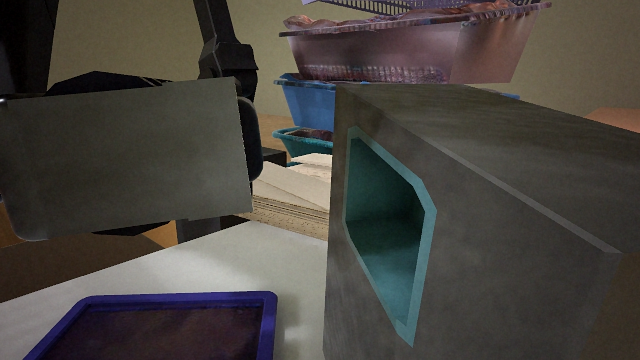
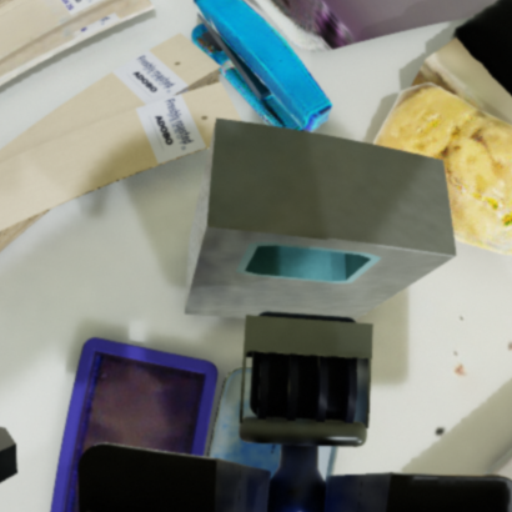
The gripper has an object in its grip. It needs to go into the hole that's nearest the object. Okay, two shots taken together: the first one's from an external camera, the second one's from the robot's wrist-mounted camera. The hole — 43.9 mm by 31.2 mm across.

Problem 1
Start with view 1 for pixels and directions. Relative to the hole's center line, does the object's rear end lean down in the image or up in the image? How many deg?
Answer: down, 4°
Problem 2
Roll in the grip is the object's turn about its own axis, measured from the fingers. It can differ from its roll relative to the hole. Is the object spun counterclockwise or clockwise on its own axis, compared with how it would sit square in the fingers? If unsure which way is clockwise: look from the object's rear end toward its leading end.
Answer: clockwise
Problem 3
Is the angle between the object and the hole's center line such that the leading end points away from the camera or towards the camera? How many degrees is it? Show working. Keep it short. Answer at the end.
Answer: If it were straight, the object would be seen about 86° from end-on
It's seen about 90° from end-on
Its rear end leans 90 - 86 = 4° away from the camera, so its leading end points towards the camera
So: towards, 4°
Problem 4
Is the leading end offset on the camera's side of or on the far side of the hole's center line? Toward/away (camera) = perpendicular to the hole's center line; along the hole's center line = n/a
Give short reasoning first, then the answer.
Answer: View 1: leading end at (259, 132), hole at (374, 217)
View 2: leading end at (306, 316), hole at (306, 264)
Let g be the gap along the axis, d the offset away from view 1's camera, and s the offset downward in view 1
s ≈ -21.2 mm
In view 1 it looks 23.2 mm out along the axis: 0.94 g + 0.35 d + 0.04 s = 23.2
In view 2 it looks -0.1 mm across the axis (right is positive): -1.0 d + 0.1 s = -0.1
Solving: g = 26.3 mm, d = -2.0 mm
So: camera's side
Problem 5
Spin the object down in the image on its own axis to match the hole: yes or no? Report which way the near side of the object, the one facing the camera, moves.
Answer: yes
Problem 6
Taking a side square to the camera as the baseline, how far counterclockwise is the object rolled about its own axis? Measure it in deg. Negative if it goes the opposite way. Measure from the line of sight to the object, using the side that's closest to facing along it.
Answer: -6
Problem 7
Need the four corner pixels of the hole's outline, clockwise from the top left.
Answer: (351, 130), (427, 199), (404, 335), (344, 227)
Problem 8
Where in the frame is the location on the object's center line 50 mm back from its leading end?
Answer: (9, 160)
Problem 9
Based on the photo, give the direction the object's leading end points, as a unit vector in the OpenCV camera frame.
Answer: [0.98, -0.13, 0.15]
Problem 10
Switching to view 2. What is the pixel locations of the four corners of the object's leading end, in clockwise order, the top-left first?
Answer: (258, 308), (357, 316), (348, 322), (257, 316)
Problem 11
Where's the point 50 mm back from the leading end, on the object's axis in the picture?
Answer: (298, 466)
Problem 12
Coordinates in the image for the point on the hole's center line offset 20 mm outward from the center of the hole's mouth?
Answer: (306, 314)
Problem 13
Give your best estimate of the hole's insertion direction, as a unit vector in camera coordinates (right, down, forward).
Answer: [-0.01, -0.97, 0.26]
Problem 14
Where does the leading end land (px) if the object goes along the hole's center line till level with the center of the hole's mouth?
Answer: (305, 243)
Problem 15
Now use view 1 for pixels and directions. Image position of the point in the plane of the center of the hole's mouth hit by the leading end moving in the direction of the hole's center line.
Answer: (372, 129)
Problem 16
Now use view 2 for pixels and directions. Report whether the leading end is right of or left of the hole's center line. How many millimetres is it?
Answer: left, 0.1 mm
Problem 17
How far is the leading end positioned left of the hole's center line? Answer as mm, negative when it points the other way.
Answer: +0.1
